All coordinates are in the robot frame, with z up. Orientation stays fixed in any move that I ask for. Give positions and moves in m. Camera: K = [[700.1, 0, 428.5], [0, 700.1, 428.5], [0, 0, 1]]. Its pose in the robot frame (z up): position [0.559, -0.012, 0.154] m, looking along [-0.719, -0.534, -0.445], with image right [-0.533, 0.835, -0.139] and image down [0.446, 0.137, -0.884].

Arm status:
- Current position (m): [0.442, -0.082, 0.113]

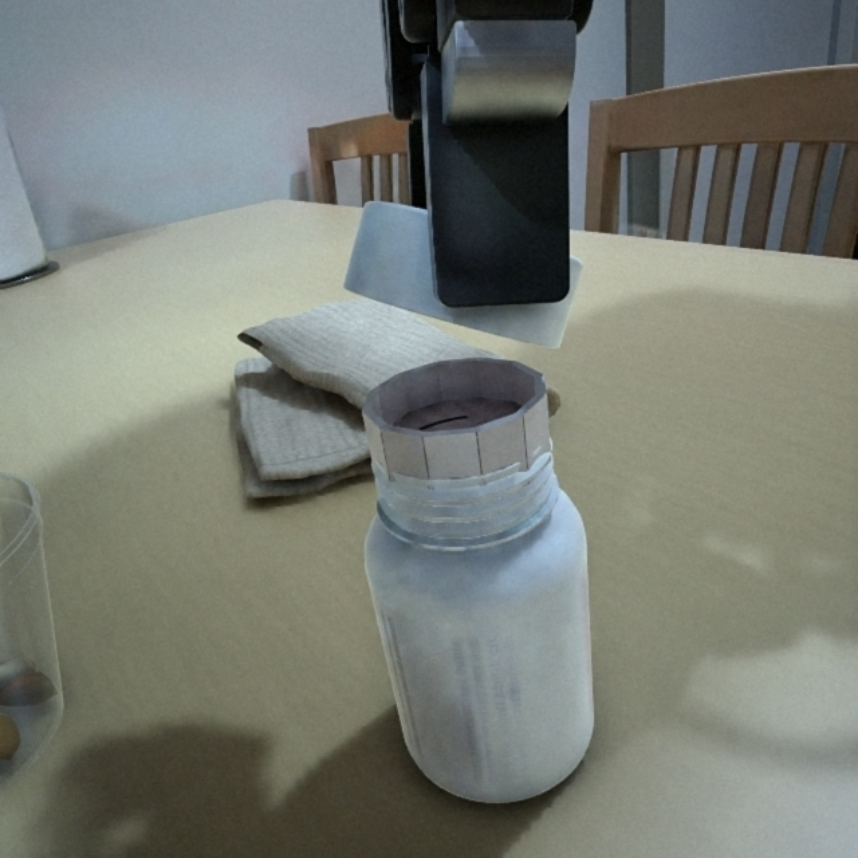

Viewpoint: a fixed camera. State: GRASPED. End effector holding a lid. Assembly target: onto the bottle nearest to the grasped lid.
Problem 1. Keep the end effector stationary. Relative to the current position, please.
[0.000, 0.000, 0.000]
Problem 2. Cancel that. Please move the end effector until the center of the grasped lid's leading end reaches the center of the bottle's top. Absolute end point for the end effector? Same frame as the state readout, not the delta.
[0.445, -0.082, 0.098]
